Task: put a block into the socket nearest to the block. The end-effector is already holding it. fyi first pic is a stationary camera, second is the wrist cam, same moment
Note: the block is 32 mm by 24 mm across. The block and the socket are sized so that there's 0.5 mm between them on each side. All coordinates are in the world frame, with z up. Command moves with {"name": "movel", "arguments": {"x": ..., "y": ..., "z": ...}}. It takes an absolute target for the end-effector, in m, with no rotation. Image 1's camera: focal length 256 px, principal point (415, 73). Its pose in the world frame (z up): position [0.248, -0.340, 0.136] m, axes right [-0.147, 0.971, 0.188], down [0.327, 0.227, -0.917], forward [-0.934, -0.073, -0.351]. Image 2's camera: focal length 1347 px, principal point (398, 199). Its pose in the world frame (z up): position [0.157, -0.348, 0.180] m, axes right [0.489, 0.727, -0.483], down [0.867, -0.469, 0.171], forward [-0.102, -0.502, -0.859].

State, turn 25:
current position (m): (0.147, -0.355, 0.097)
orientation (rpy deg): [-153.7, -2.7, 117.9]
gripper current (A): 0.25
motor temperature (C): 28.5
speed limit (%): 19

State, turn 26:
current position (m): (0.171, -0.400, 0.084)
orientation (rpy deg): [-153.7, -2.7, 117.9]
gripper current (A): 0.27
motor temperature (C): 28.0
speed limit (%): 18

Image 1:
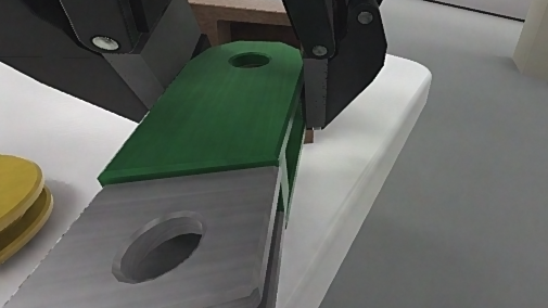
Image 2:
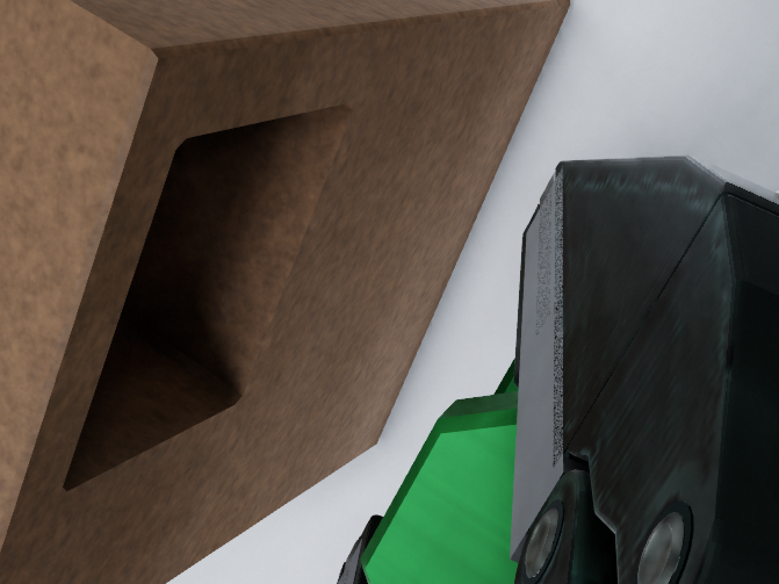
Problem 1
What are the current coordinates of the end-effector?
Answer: (0.171, -0.400, 0.084)
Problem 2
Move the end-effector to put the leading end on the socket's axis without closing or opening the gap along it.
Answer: {"name": "movel", "arguments": {"x": 0.172, "y": -0.402, "z": 0.084}}
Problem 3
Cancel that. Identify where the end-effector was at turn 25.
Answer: (0.147, -0.355, 0.097)
